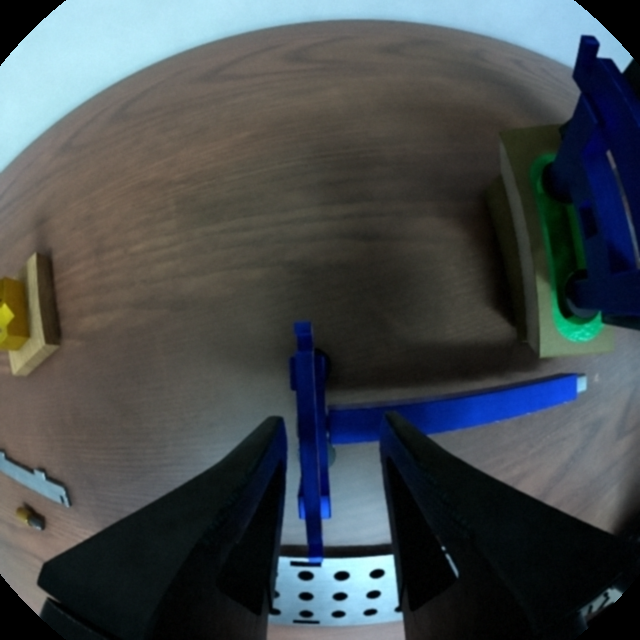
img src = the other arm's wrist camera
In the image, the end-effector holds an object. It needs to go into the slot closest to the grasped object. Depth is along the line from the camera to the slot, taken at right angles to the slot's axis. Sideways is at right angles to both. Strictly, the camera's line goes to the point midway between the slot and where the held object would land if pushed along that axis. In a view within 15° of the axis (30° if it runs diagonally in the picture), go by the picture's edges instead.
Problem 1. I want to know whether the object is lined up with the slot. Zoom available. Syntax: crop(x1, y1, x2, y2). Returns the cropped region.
crop(380, 90, 640, 350)
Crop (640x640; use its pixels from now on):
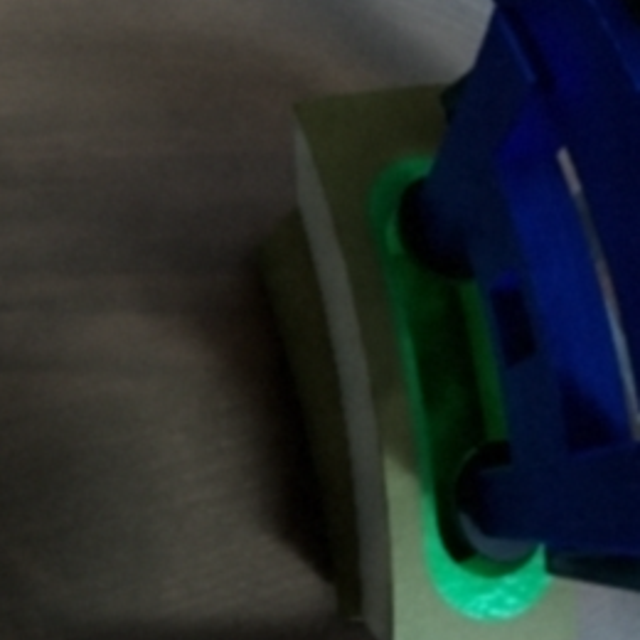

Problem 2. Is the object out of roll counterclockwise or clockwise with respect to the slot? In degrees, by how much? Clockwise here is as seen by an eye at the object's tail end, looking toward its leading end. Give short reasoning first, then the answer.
Across its leading end, its midline runs from (428, 182) to (502, 561)
Matched to the slot, that would run from (430, 182) to (500, 561)
So it's rolled about 1° counterclockwise
Answer: counterclockwise, 1°

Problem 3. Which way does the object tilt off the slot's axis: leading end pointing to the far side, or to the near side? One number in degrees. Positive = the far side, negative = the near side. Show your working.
If it were straight, the object would be seen about 20° from end-on
It's seen about 23° from end-on
Its tail end leans 23 - 20 = 3° to the far side, so its leading end points to the near side
Answer: -3

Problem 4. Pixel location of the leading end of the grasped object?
(478, 362)

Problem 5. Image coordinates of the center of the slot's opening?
(474, 375)

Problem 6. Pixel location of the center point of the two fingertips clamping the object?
(523, 324)

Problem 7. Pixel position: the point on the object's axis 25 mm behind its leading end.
(523, 331)

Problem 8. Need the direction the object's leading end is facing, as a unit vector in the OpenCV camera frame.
[0.53, -0.07, 0.85]

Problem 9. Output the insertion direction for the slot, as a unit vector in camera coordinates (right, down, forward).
[0.58, -0.07, 0.81]

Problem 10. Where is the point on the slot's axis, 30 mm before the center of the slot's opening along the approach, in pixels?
(519, 341)

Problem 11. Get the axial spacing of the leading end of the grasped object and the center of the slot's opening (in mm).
4.0 mm

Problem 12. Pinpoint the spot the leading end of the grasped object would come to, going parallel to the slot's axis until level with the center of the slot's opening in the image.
(473, 366)

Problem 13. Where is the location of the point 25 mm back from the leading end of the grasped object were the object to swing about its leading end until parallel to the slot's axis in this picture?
(515, 331)
